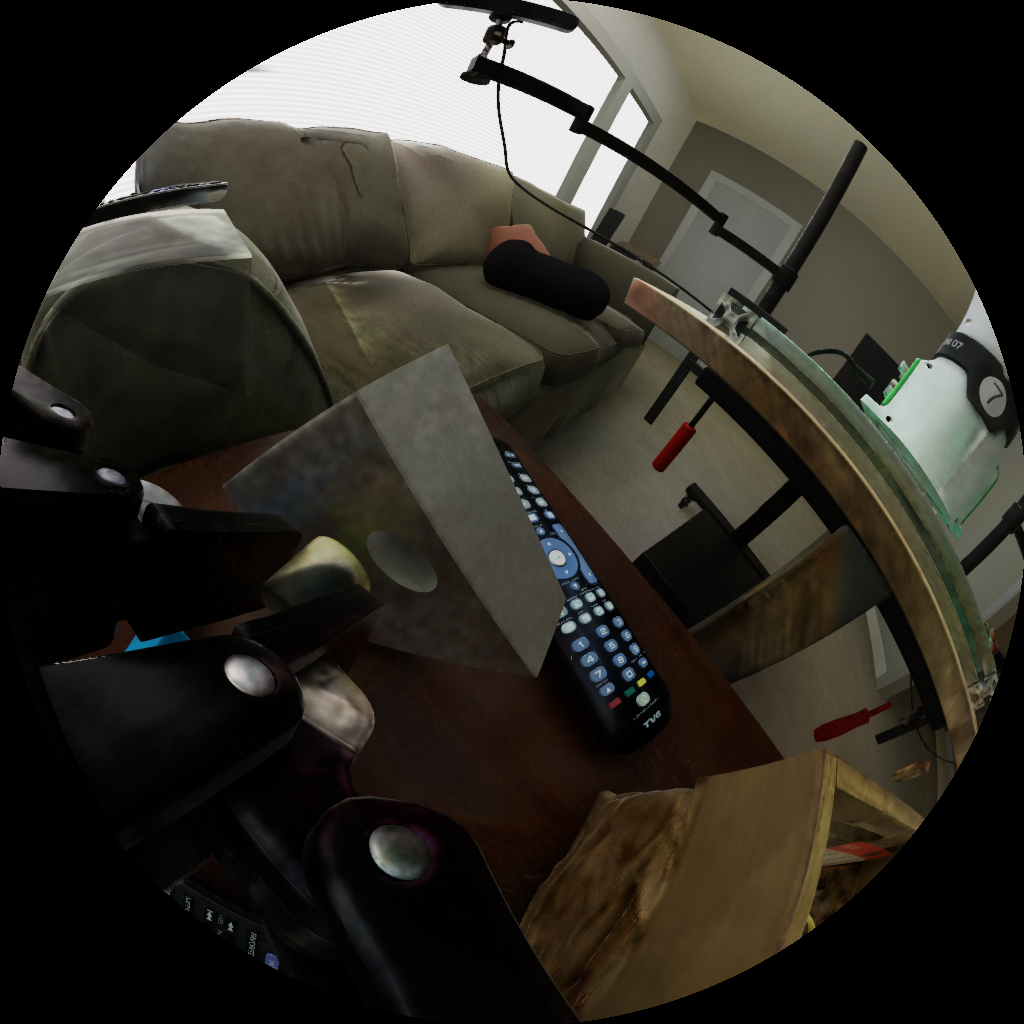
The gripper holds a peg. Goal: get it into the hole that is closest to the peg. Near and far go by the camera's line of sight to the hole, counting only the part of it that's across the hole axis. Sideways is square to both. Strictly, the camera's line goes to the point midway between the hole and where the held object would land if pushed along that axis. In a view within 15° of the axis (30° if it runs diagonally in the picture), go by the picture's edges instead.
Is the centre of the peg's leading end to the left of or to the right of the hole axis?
left
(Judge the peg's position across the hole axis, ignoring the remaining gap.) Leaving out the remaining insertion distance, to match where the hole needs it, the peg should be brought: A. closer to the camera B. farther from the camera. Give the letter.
A
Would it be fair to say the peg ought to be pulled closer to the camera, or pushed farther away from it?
pulled
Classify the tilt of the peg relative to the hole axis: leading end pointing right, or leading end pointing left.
right
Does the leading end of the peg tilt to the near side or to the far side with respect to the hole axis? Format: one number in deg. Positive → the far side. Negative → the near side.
5
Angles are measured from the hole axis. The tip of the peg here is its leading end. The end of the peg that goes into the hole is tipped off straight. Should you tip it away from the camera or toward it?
toward
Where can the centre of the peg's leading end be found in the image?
[342, 566]
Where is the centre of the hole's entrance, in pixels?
[400, 563]
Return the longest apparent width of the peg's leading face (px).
78
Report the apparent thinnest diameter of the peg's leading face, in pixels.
34
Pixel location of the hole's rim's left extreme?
[368, 535]
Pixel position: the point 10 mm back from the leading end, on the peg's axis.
[315, 593]
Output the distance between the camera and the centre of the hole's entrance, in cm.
8.2 cm
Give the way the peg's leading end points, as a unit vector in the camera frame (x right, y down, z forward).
[0.36, -0.52, 0.78]
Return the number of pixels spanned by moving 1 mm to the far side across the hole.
2.0
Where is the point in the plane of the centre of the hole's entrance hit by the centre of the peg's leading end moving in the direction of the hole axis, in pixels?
[359, 547]
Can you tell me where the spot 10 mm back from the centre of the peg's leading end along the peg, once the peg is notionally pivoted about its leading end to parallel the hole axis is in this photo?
[317, 596]
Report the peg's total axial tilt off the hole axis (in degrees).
7
